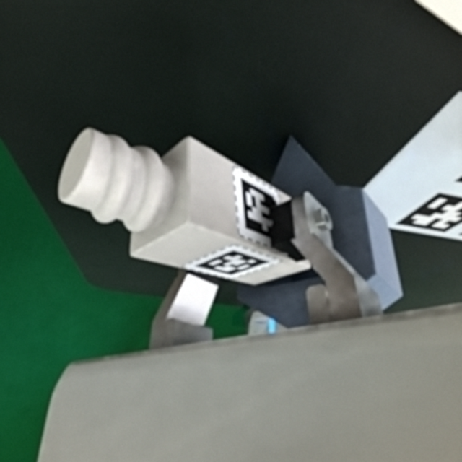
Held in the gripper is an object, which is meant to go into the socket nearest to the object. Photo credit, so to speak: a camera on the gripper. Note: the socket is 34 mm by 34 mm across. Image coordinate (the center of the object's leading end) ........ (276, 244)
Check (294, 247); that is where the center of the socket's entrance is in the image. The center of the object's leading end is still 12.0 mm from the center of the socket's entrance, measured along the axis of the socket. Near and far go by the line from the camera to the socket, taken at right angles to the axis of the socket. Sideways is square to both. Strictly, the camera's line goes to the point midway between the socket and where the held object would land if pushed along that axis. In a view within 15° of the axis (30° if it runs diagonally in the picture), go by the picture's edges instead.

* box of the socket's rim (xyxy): [264, 205, 331, 287]
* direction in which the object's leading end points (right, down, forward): [0.69, 0.26, 0.67]
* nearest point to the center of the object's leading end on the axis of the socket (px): (279, 237)
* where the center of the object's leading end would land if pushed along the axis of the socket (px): (290, 253)

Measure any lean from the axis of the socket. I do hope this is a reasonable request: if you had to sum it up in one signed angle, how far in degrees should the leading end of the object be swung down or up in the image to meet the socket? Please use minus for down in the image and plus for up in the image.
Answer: -7°

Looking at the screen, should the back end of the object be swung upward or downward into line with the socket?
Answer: upward

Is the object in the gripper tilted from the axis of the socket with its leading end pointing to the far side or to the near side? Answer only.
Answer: far side

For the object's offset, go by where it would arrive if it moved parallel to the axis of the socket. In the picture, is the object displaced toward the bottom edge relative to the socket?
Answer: Yes

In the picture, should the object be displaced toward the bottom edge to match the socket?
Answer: No

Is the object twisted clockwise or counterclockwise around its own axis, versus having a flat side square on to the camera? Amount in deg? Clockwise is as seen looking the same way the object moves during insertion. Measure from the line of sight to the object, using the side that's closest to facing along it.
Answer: counterclockwise, 36°

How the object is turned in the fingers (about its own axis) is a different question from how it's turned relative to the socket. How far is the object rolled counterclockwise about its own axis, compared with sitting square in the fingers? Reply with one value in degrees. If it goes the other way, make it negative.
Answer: 0
